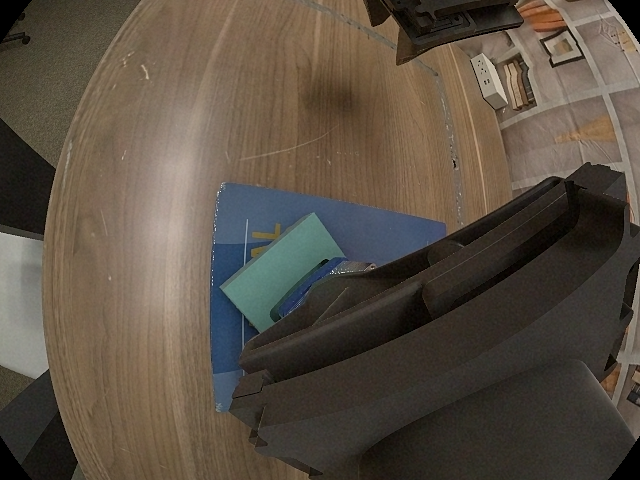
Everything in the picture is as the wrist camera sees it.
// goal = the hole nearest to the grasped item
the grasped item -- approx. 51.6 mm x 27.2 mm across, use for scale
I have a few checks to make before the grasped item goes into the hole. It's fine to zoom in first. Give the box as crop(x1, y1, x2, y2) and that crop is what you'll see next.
crop(220, 230, 400, 410)
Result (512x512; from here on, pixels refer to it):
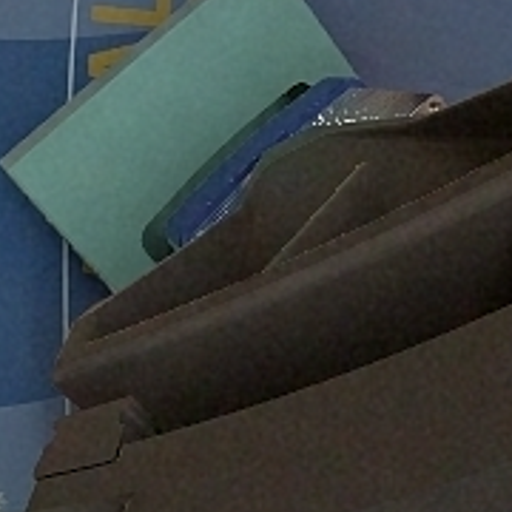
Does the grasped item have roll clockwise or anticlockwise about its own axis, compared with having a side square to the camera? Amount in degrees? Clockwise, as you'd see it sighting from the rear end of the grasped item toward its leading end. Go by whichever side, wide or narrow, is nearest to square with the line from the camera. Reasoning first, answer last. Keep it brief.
Across its leading end, its midline runs from [190, 266] to [356, 111]
Square to the camera, that would run from [235, 295] to [318, 78]
So it's rolled about 29° clockwise
Final answer: Clockwise, 29°
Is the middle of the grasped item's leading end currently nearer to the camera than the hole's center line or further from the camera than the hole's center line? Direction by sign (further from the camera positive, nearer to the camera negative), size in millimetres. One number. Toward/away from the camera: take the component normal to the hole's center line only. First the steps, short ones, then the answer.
Leading end at [277, 186], hole at [259, 198]
Gap along the axis ≈ 8.9 mm
Pushed straight in, it lands at [258, 182]
Its miss has a component of 4.5 px nearer to the camera
Scale that way ≈ 3.9 px/mm
Offset = 4.5 / 3.9 = 1.2 mm
Final answer: -1.2
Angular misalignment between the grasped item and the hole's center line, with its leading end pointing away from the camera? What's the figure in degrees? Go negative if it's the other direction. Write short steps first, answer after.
If it were straight, the grasped item would be seen about 29° from end-on
It's seen about 28° from end-on
Its rear end leans 29 - 28 = 1° nearer to the camera, so its leading end points further from the camera
Final answer: +1
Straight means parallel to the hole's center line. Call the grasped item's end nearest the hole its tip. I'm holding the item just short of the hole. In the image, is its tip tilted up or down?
Up
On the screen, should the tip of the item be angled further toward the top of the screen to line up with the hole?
No
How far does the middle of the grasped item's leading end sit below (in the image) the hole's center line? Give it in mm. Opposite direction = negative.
-3.5
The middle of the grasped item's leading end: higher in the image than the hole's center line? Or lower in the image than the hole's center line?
Higher
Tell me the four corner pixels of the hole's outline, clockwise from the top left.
[128, 233], [301, 70], [371, 165], [216, 328]
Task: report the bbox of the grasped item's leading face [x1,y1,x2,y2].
[151, 65, 385, 308]
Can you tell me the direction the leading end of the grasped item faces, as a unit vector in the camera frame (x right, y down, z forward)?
[-0.45, 0.02, 0.89]
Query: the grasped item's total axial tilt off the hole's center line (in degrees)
4°
